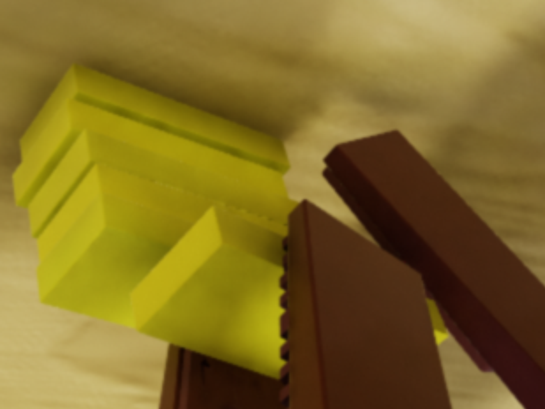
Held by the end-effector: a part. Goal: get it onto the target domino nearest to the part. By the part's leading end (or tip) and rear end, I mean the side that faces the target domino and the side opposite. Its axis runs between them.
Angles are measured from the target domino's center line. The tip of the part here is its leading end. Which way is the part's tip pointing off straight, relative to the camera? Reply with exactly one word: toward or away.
away
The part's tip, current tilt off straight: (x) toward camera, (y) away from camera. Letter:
y
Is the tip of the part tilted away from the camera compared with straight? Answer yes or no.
yes
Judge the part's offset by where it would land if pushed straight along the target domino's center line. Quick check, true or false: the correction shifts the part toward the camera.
False
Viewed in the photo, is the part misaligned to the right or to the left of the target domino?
Right
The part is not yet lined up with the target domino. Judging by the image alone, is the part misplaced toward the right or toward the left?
Toward the right
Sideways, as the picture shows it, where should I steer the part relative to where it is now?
Further left
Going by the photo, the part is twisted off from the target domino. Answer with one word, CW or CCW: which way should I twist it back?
CCW
